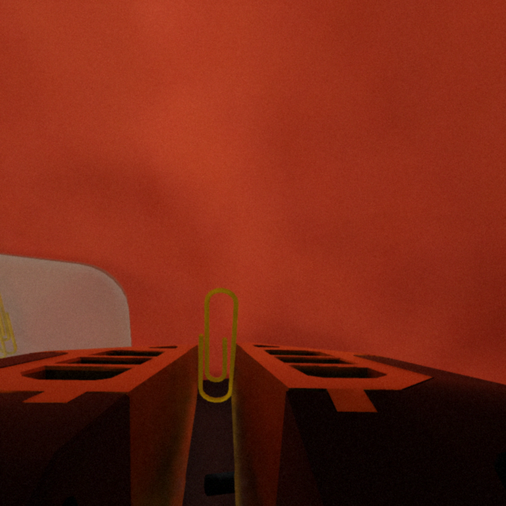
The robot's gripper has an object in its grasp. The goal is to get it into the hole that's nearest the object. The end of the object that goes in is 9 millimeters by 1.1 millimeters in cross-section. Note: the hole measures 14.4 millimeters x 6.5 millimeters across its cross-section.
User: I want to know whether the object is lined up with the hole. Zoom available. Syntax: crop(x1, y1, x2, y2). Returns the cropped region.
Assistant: crop(60, 226, 340, 506)
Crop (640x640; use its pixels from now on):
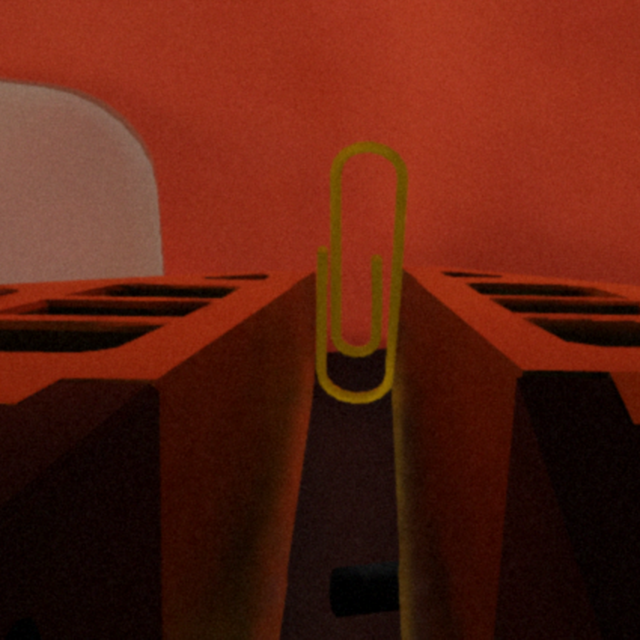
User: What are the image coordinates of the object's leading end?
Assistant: (354, 401)
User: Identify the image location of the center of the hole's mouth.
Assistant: (383, 586)
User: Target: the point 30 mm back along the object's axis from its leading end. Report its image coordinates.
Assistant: (359, 183)
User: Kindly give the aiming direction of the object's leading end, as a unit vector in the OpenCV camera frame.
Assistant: [-0.06, 0.90, 0.44]
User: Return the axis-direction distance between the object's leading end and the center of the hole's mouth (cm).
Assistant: 3.44 cm
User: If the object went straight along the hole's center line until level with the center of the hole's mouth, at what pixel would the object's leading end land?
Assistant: (347, 583)
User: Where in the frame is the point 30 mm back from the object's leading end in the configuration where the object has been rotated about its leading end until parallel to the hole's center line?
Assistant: (363, 186)
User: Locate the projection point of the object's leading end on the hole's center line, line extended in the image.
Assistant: (396, 405)
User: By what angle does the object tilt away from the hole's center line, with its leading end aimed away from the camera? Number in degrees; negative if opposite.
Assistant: -1
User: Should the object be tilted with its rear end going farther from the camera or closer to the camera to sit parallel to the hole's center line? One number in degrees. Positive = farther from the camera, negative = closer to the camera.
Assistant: -1
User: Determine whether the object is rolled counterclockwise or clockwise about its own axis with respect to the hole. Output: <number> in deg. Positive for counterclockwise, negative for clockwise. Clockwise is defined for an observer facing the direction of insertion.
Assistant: -11
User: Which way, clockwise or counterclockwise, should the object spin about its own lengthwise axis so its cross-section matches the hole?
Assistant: Counterclockwise
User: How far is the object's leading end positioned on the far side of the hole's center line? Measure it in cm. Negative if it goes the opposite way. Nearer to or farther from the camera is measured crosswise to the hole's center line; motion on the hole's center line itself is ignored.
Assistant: 0.03
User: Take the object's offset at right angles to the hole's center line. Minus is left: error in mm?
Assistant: -4.8 mm
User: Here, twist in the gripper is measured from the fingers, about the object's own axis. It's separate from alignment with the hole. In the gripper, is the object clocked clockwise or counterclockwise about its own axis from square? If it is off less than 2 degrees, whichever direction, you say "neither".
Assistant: Clockwise
